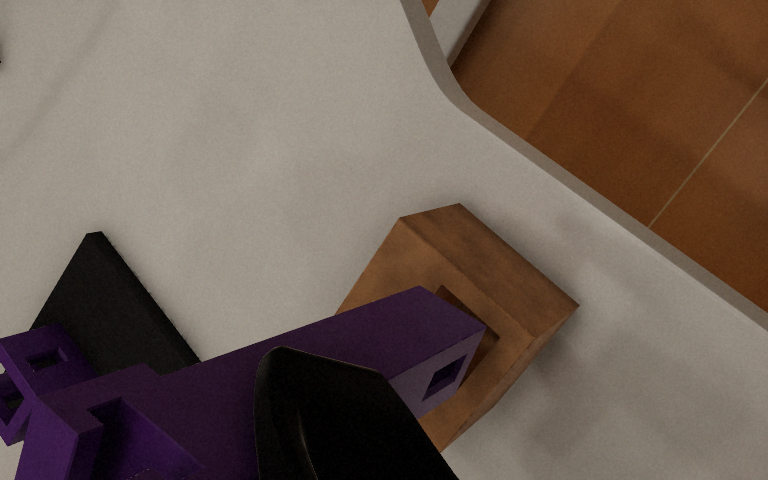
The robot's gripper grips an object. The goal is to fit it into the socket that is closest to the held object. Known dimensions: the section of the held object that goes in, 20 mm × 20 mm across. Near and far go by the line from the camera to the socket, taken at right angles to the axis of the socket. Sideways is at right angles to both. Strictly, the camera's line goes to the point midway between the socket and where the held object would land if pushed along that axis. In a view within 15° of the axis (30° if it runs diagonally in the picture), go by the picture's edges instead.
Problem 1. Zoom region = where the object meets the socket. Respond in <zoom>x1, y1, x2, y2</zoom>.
<zoom>320, 190, 610, 480</zoom>
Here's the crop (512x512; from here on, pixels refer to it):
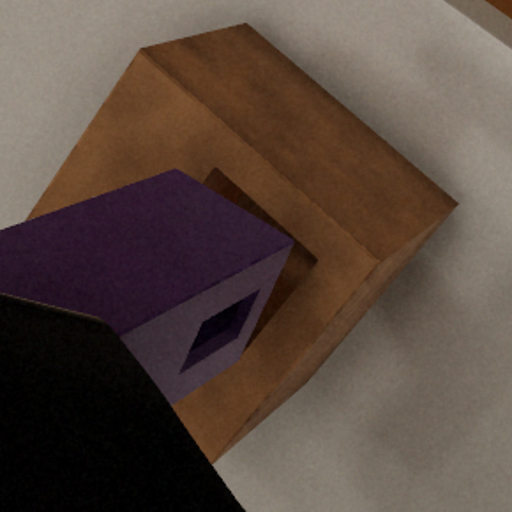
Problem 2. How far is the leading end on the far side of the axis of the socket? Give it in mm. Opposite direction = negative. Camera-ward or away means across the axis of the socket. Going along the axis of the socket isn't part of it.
-7.3
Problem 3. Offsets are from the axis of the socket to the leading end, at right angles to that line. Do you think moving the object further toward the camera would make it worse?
Yes
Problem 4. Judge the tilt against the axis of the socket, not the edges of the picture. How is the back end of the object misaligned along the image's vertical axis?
Tilted up
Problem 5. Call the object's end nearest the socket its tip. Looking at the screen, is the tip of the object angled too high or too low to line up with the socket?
Too low
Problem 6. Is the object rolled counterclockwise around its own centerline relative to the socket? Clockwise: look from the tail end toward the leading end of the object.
yes
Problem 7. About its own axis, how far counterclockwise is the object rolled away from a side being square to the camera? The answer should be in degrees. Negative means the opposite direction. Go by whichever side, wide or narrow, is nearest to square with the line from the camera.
35
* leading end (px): (212, 261)
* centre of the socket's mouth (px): (228, 261)
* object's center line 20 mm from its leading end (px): (142, 296)
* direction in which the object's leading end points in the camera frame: [0.51, -0.11, 0.85]
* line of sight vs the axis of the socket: 30°
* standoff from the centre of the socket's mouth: 16.8 mm
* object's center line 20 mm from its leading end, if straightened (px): (143, 300)
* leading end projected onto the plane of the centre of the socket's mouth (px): (261, 233)
